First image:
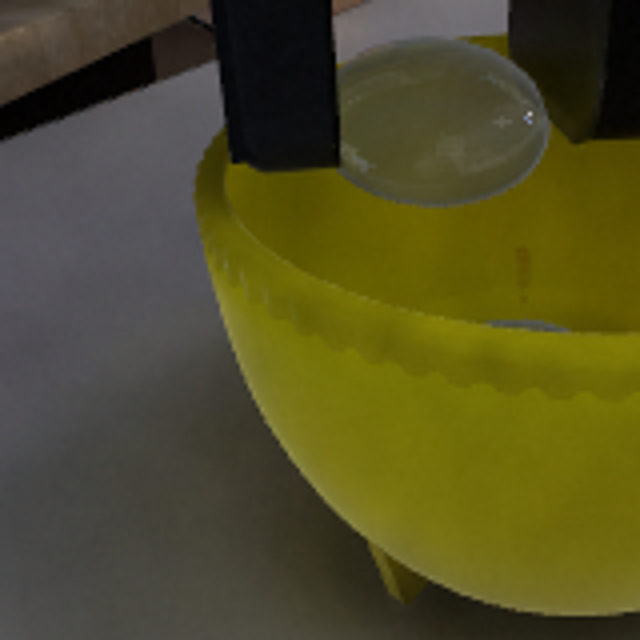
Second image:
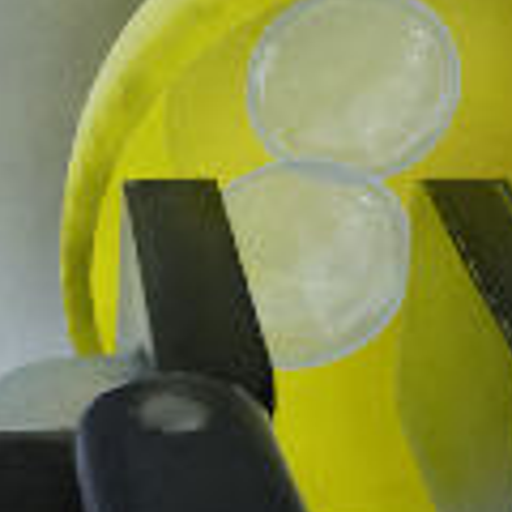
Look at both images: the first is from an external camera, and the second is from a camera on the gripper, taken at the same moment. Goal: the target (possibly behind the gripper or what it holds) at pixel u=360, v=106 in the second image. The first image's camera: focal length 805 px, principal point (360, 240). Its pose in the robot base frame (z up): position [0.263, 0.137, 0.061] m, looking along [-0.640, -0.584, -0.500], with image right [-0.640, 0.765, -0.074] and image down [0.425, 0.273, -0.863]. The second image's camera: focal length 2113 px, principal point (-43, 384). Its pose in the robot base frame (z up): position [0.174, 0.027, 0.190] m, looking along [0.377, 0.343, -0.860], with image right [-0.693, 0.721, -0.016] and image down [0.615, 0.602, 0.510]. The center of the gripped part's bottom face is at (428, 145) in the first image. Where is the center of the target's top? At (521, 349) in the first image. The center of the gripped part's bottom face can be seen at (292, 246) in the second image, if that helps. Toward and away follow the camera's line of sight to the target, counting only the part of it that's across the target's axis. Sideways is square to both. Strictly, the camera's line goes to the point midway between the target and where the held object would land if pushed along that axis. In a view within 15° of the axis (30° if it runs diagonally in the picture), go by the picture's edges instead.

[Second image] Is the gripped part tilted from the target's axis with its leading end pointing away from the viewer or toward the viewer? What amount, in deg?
10° toward
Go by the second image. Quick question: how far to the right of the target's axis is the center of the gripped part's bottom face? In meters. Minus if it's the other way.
-0.009
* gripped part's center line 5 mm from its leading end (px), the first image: (430, 91)
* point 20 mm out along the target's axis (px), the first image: (527, 168)
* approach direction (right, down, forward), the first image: [0.07, 0.86, 0.50]
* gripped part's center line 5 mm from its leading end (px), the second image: (301, 284)
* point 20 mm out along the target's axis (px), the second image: (396, 201)
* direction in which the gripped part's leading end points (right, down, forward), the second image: [-0.02, -0.65, 0.76]
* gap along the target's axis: 0.024 m
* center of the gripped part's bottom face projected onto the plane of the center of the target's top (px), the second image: (261, 128)
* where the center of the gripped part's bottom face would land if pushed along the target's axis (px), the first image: (435, 372)
